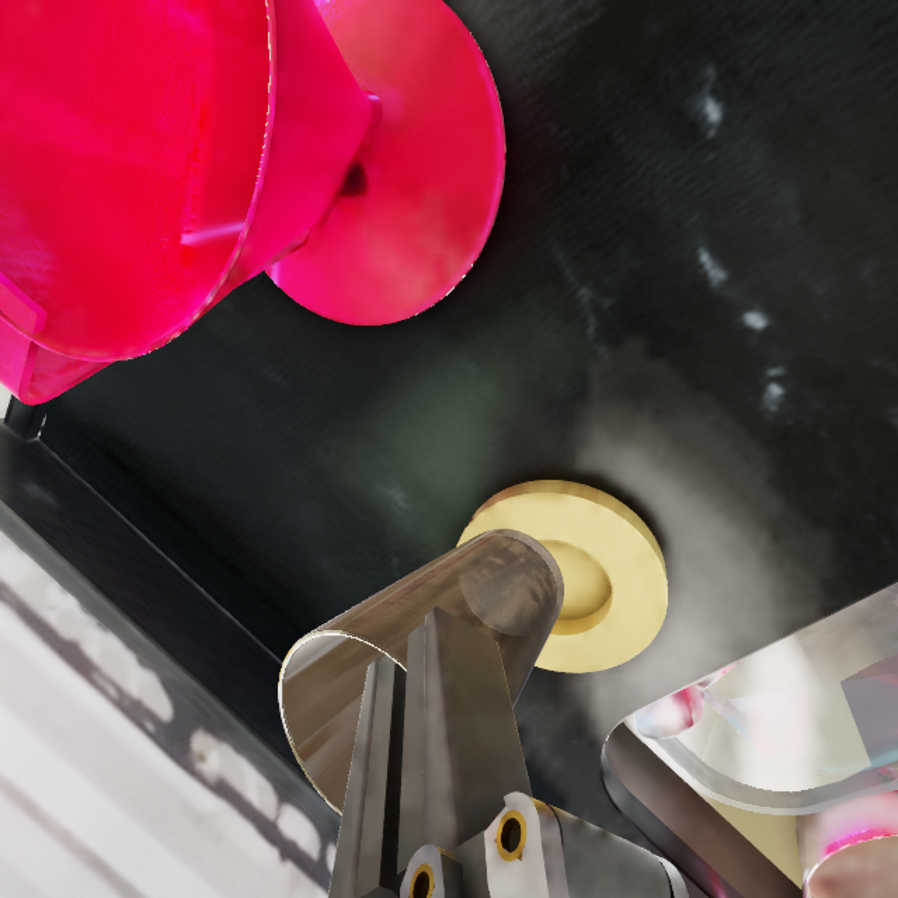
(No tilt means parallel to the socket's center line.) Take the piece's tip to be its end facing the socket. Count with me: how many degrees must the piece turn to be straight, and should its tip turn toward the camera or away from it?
7 degrees, toward the camera.
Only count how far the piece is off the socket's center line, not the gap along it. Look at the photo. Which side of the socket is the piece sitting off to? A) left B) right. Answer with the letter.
A
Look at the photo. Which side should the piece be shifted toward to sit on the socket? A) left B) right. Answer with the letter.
B
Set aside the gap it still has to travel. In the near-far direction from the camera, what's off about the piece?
It's too near the camera.
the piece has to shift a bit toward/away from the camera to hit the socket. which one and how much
away, 3.8 mm
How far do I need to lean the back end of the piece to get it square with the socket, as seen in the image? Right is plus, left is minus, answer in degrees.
12°
